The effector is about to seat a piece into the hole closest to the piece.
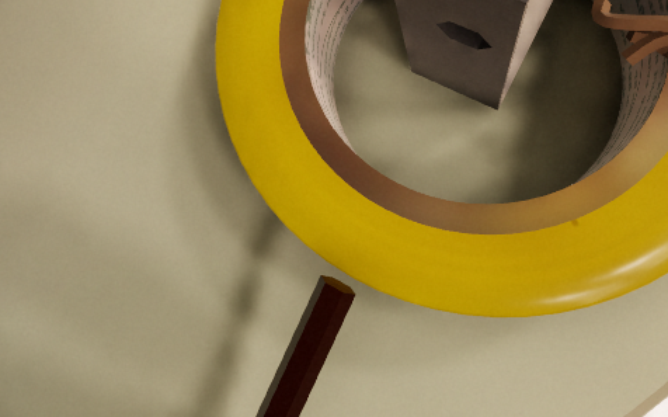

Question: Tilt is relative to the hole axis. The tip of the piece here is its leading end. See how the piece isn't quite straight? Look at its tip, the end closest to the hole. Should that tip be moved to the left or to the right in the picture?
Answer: Right

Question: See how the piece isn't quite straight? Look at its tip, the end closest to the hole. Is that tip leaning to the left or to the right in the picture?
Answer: Left

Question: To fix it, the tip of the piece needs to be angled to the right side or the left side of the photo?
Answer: It needs to be angled to the right side.

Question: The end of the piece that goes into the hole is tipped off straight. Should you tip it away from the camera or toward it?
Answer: away

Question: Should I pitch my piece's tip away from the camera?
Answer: Yes.
